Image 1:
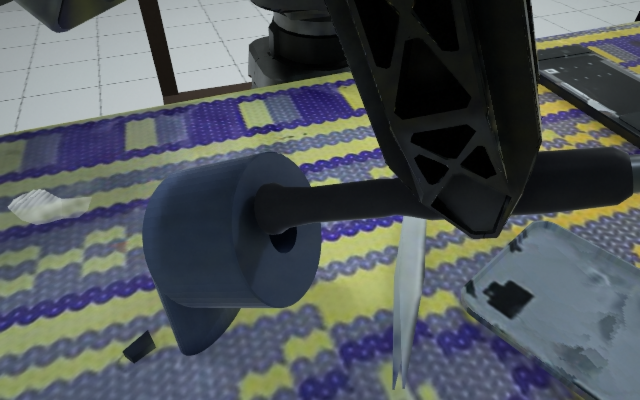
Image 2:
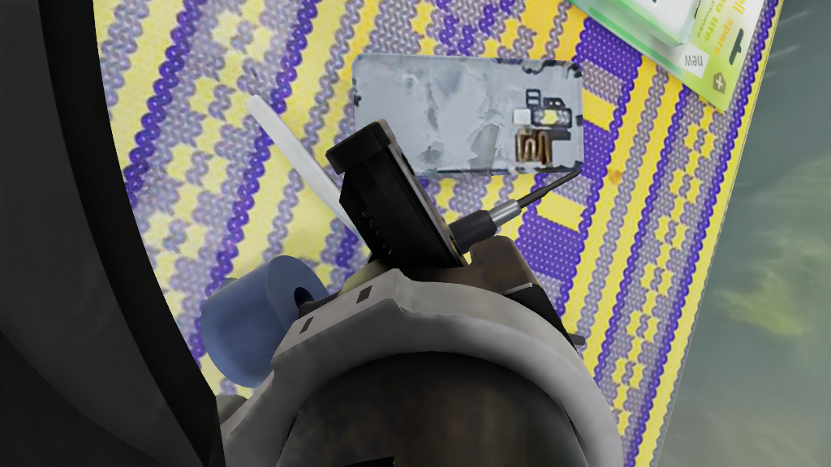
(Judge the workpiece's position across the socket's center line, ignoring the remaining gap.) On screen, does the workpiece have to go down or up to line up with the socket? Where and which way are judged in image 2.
Up

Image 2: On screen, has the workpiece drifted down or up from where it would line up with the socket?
Down

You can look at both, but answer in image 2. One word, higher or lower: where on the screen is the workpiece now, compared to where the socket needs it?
lower

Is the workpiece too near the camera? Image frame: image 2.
Yes

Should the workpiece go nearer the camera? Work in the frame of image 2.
No

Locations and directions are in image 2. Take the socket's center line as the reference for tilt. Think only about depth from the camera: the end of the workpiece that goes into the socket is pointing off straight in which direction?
Toward the camera
